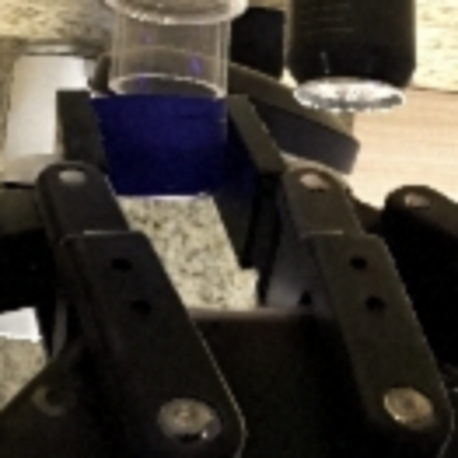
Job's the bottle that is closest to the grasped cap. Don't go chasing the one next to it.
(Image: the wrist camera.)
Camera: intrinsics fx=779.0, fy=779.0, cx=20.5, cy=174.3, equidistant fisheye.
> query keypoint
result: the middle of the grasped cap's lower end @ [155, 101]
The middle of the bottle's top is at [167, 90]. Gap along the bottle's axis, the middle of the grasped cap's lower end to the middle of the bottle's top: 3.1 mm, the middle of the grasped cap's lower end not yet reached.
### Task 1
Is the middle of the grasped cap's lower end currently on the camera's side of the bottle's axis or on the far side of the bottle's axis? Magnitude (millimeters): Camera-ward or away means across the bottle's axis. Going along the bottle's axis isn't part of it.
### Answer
Hard to tell from this view: probably between 13 mm to the camera's side and 0 mm. A closer look or another angle would help.
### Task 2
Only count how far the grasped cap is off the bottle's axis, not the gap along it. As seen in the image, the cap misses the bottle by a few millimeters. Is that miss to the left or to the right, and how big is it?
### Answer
To the left, 2 mm
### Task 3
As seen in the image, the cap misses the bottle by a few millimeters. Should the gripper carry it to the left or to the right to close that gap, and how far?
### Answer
To the right, 2 mm
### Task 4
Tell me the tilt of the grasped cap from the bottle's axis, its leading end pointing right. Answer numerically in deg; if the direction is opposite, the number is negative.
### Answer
-4
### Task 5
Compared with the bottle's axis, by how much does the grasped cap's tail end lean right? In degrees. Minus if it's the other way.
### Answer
4
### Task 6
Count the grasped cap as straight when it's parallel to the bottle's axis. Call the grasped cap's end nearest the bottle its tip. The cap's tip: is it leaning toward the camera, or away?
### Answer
toward
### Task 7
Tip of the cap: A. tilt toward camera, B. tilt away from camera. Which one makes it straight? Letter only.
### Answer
B
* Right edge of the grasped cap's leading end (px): [226, 103]
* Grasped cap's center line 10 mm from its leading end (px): [155, 149]
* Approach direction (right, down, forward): [0.11, -0.99, 0.12]
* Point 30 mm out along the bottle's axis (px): [154, 230]
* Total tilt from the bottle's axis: 8°
